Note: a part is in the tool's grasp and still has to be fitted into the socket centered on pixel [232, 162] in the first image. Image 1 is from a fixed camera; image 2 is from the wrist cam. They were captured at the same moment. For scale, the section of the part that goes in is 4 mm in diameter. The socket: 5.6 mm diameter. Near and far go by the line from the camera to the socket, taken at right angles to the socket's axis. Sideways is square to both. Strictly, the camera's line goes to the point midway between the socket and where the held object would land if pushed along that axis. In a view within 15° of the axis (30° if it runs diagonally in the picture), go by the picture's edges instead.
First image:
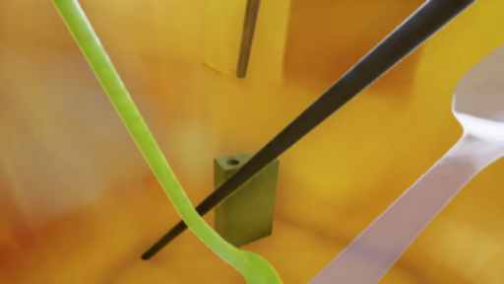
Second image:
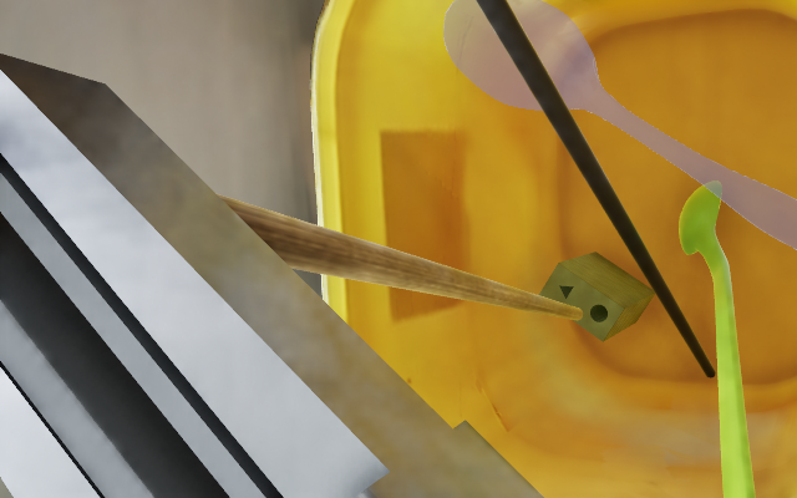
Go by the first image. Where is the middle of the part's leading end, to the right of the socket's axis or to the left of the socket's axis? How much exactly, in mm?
2 mm right

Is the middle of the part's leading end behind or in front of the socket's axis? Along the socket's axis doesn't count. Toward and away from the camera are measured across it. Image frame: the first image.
in front

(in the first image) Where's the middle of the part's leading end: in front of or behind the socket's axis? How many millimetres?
6 mm in front

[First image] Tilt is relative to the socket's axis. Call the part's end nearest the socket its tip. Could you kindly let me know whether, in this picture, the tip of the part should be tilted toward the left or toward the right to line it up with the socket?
The tip should be tilted toward the right.

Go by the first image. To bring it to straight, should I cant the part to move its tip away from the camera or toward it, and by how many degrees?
Tip toward the camera, 10.1°
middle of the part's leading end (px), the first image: (240, 78)
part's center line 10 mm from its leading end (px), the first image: (245, 46)
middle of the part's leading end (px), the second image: (578, 314)
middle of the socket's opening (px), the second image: (598, 313)
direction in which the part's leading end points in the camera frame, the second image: [0.42, 0.13, 0.90]
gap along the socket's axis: 33 mm
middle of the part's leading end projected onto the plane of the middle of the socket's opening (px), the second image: (612, 298)
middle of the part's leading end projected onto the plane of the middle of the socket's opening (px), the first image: (237, 168)
